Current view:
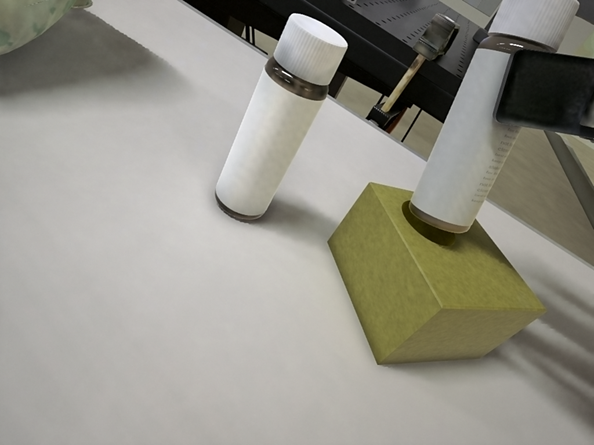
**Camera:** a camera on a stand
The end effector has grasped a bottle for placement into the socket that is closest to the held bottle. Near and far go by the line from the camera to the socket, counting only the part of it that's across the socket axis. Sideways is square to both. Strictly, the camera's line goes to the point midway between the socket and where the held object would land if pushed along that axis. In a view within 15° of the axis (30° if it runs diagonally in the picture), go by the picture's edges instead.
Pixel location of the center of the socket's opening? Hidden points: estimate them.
(428, 222)
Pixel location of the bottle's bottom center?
(436, 219)
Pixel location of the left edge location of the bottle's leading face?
(408, 207)
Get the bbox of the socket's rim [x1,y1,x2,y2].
[401, 200, 455, 246]
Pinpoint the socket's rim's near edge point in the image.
(418, 233)
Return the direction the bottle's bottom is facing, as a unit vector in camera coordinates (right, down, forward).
[-0.28, 0.88, 0.39]
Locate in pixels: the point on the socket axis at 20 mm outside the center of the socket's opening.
(462, 184)
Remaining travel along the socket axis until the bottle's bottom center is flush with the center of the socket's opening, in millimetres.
4.2 mm
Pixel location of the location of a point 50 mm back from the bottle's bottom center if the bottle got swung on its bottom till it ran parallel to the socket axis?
(539, 107)
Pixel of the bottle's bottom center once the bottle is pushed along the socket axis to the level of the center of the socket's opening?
(430, 227)
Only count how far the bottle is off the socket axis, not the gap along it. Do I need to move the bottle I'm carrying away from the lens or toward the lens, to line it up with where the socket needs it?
I need to move it away from the lens.
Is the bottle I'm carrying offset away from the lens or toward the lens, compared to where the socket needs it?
It's offset toward the lens.
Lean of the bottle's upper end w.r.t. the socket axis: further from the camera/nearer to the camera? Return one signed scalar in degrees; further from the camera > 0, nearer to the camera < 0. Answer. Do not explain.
8
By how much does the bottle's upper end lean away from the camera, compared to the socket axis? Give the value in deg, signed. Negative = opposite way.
8
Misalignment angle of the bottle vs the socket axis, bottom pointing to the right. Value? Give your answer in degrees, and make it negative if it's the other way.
16
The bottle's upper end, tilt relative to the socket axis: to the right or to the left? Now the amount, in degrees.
Left, 16°
